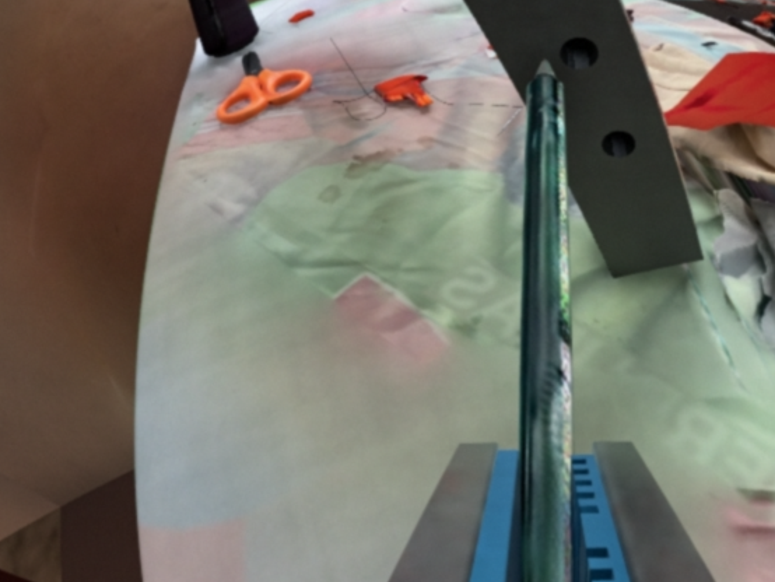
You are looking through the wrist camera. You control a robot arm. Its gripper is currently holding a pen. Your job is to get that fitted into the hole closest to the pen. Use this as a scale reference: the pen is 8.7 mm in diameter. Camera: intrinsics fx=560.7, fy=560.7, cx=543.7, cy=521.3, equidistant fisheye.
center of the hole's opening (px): (579, 53)
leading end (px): (545, 59)
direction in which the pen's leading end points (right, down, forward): [0.00, -0.98, 0.19]
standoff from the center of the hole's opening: 5.6 mm
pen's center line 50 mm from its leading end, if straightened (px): (542, 159)
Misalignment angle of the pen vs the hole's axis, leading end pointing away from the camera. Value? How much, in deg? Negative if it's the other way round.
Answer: -8
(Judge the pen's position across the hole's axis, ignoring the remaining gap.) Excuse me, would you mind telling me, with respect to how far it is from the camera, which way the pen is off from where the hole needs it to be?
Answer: Too near the camera
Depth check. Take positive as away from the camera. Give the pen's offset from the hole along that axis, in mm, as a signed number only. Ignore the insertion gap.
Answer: -0.8
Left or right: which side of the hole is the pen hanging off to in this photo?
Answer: left
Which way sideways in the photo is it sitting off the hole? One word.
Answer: left
